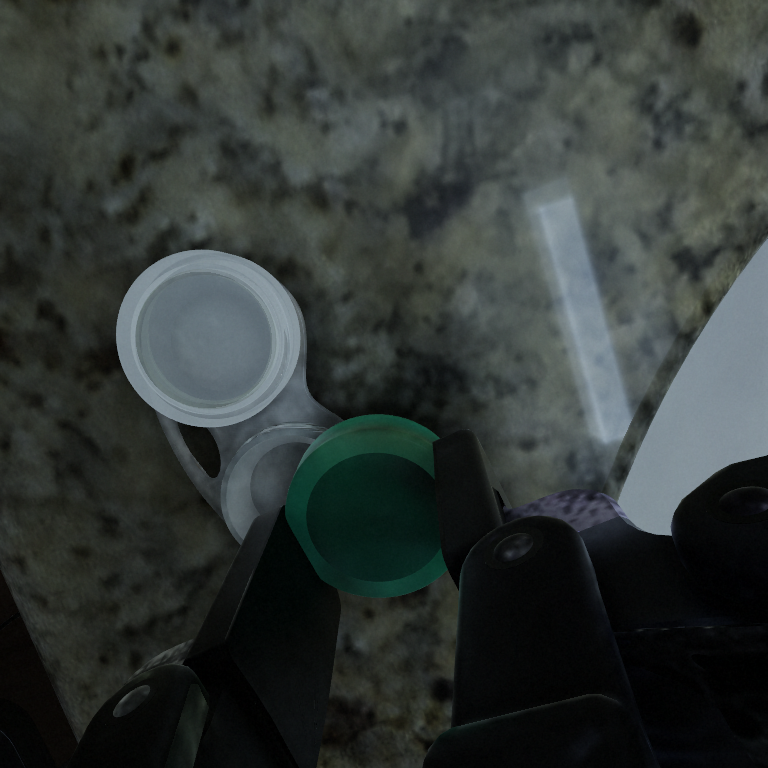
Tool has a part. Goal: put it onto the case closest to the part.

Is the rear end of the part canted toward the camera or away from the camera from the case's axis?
away

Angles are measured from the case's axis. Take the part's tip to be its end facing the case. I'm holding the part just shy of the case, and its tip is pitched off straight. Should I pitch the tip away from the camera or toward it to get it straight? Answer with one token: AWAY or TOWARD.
AWAY

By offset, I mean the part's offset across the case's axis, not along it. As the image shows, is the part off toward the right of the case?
Yes

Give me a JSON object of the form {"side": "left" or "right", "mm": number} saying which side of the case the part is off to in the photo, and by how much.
{"side": "right", "mm": 15.2}

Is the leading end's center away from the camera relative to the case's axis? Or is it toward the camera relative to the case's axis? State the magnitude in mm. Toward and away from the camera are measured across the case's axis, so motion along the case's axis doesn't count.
5.3 mm toward

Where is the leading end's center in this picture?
[379, 495]

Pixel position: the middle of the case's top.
[292, 500]

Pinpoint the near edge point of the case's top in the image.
[307, 430]

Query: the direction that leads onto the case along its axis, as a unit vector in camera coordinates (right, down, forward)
[0.00, -0.16, 0.99]

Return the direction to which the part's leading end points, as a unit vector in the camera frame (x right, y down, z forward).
[0.03, -0.26, 0.97]

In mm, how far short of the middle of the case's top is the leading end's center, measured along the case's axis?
2.4 mm

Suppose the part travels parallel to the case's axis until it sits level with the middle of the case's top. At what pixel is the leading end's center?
[379, 490]
